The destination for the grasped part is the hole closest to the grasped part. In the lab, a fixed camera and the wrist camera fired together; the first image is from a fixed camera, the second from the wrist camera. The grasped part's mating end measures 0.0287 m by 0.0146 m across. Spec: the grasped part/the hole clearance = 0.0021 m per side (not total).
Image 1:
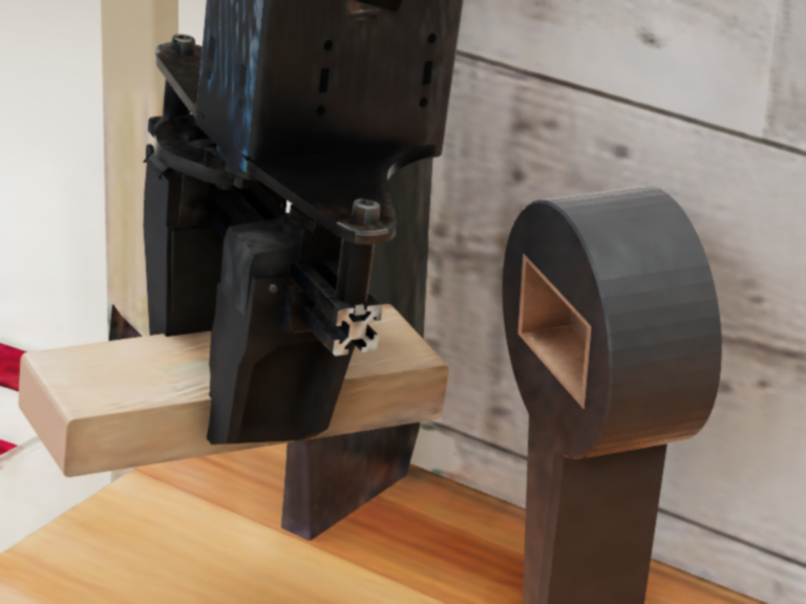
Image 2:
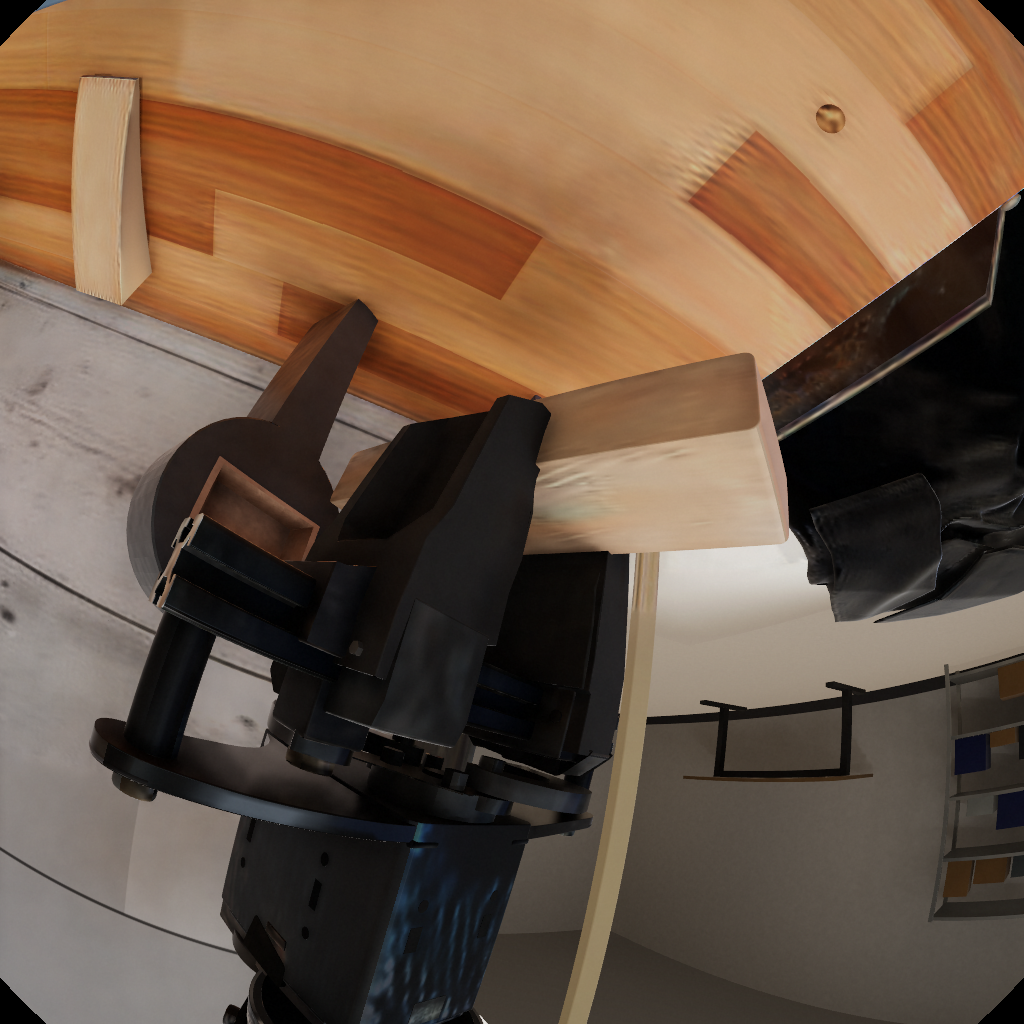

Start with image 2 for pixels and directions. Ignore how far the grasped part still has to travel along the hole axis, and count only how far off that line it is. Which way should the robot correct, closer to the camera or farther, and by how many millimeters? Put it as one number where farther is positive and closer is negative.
-23 mm

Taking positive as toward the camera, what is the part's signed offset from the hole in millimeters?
-23 mm

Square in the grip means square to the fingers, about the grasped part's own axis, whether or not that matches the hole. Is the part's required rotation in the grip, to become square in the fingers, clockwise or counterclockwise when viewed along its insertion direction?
Counterclockwise

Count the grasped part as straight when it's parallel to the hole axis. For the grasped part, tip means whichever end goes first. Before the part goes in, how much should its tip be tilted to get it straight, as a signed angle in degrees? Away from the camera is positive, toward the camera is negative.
-7°

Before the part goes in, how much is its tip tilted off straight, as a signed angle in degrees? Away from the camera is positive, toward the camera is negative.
+7°

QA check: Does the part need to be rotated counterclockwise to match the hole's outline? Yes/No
Yes

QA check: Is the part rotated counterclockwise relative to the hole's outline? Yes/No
No
